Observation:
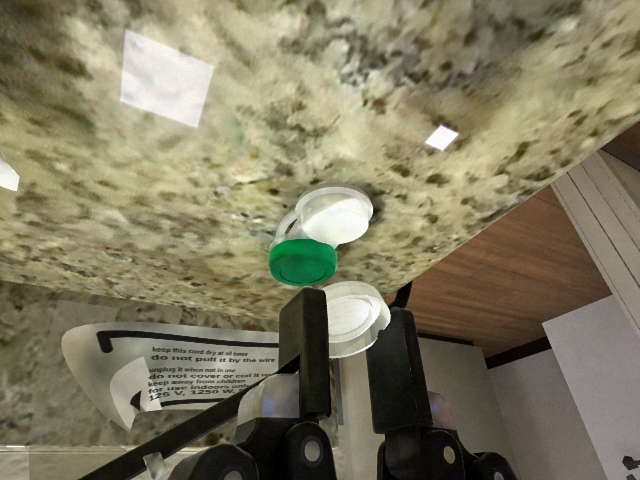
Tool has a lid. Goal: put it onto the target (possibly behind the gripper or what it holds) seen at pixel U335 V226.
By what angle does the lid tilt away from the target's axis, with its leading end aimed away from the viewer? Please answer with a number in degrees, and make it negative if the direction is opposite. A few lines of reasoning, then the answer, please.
If it were straight, the lid would be seen about 67° from end-on
It's seen about 51° from end-on
Its tail end leans 67 - 51 = 16° toward the viewer, so its leading end points away from the viewer
Final answer: +16

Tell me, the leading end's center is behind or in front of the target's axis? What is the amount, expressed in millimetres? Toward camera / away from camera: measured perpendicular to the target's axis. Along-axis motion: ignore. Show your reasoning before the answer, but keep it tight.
Leading end at (340,313), target at (335,226)
Gap along the axis ≈ 34.5 mm
Pushed straight on, it lands at (334,235)
Its miss has a component of 8.1 px away from the viewer
Scale that way ≈ 1.46 px/mm
Offset = 8.1 / 1.46 = 5.5 mm
Final answer: Behind, 5.5 mm

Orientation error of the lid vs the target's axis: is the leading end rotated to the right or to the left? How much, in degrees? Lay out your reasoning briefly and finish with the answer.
Leading end at (340,313)
10 mm back along its center line: (348,335)
If it were straight, that would be at (342,340)
The difference has a component of 5.5 px to the right
At about 2.95 px/mm, that's 5.5 / 2.95 = 1.9 mm
Its tail end leans asin(1.9 / 10) = 11° that way, so its leading end points to the left
Final answer: Left, 11 degrees

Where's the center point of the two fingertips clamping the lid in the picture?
(346,306)

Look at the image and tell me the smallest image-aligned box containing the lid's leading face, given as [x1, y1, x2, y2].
[297, 280, 382, 341]

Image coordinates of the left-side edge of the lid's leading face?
(297,322)

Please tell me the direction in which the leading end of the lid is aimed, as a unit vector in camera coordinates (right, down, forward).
[-0.20, -0.59, 0.78]
